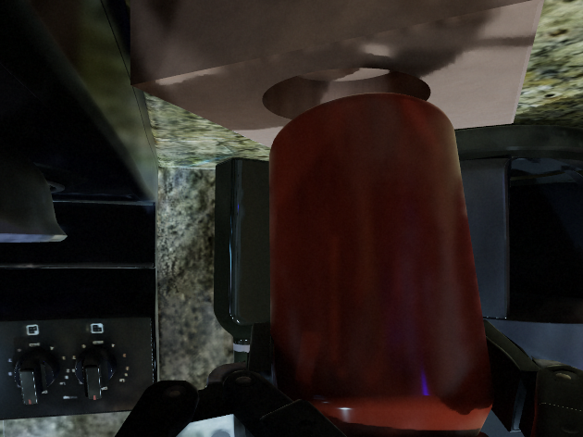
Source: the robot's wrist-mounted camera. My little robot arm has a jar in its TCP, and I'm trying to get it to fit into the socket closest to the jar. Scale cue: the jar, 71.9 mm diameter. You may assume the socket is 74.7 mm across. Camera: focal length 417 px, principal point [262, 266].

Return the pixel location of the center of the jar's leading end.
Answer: [357, 146]
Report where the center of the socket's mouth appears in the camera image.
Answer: [343, 101]
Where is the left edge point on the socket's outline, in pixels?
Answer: [263, 105]
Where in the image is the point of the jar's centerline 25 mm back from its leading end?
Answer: [361, 202]
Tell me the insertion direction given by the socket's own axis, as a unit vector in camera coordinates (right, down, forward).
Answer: [0.02, -1.00, -0.07]
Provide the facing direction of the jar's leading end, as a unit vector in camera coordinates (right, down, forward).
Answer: [0.00, -0.96, 0.28]
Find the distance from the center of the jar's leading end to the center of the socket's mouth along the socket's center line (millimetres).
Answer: 25.6
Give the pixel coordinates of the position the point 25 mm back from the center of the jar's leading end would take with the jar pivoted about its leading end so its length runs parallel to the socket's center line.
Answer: [355, 208]
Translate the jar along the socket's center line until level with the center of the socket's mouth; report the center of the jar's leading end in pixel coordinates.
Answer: [359, 82]
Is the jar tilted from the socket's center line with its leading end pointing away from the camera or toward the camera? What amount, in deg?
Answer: 19° away
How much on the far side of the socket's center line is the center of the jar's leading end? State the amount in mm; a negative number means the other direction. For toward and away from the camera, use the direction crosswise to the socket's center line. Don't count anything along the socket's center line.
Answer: -22.7
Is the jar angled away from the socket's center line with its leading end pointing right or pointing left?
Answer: left
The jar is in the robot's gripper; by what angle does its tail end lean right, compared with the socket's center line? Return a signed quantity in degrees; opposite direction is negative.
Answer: 5
